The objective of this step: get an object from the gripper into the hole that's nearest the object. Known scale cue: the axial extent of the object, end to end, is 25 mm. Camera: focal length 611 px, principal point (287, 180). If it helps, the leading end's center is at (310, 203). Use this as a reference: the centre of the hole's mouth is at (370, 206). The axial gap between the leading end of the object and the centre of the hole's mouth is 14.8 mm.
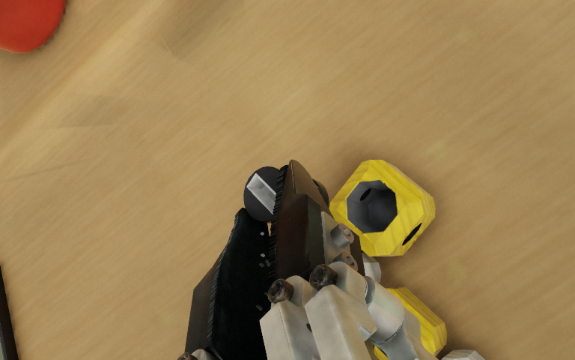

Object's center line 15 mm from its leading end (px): (284, 198)
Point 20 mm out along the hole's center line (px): (352, 201)
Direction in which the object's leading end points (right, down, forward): [0.57, 0.15, 0.81]
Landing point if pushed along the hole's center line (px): (326, 207)
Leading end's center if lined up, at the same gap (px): (357, 202)
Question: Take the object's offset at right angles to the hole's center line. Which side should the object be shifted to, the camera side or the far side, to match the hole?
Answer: The camera side, 16.1 mm.
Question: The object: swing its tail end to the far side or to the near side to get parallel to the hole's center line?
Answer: Near side
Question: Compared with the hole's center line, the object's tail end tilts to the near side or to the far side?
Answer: Far side
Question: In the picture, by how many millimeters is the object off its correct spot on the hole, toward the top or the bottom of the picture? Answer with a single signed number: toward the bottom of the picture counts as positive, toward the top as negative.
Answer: +4.0 mm
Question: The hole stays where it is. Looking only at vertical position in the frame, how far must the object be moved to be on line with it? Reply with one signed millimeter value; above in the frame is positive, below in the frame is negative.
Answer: +4.0 mm
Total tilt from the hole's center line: 10°
